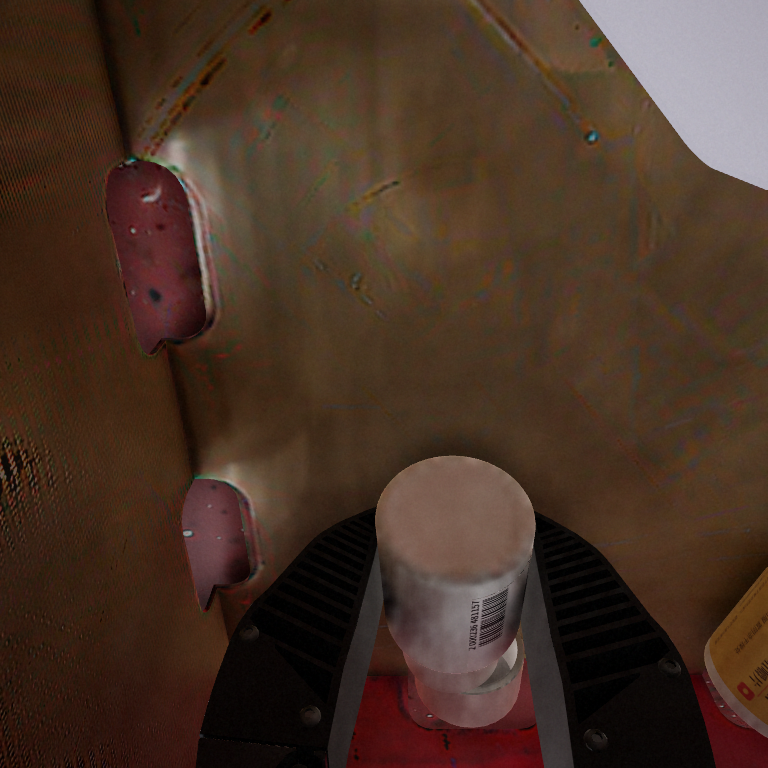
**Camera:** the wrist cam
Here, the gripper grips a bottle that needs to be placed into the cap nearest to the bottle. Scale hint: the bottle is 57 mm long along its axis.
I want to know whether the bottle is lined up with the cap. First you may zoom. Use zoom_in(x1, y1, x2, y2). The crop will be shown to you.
zoom_in(260, 408, 620, 768)
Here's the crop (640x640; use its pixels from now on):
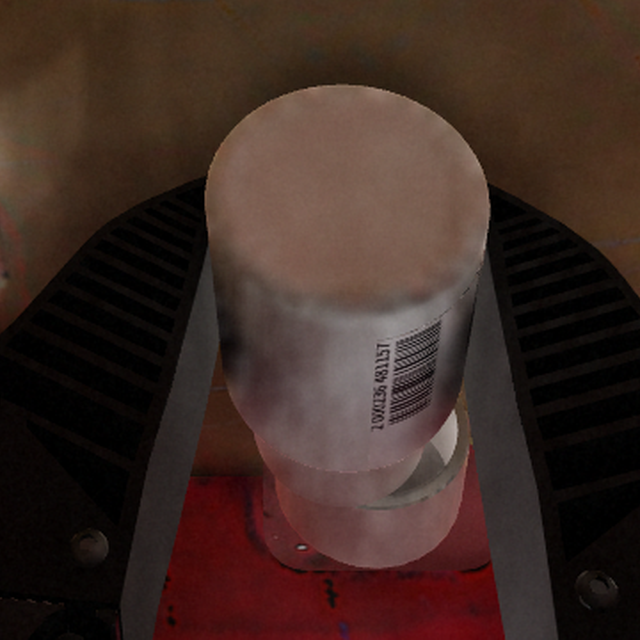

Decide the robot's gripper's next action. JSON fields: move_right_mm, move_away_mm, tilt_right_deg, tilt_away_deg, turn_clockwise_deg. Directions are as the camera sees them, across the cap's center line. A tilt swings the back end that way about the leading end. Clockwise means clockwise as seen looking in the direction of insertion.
{"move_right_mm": 4.7, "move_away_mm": 3.0, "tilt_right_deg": 0, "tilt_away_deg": 12, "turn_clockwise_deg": 0}

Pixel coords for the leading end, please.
(339, 419)

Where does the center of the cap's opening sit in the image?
(370, 419)

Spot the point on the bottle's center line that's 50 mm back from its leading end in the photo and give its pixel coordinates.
(344, 220)

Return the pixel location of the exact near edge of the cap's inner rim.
(368, 496)

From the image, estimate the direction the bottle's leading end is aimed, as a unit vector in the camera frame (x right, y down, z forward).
[0.05, 0.75, 0.66]

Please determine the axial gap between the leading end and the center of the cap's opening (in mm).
3 mm

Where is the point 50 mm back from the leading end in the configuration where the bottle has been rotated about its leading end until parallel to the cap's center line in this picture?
(347, 160)

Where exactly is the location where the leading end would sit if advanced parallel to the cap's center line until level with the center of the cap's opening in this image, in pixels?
(338, 432)
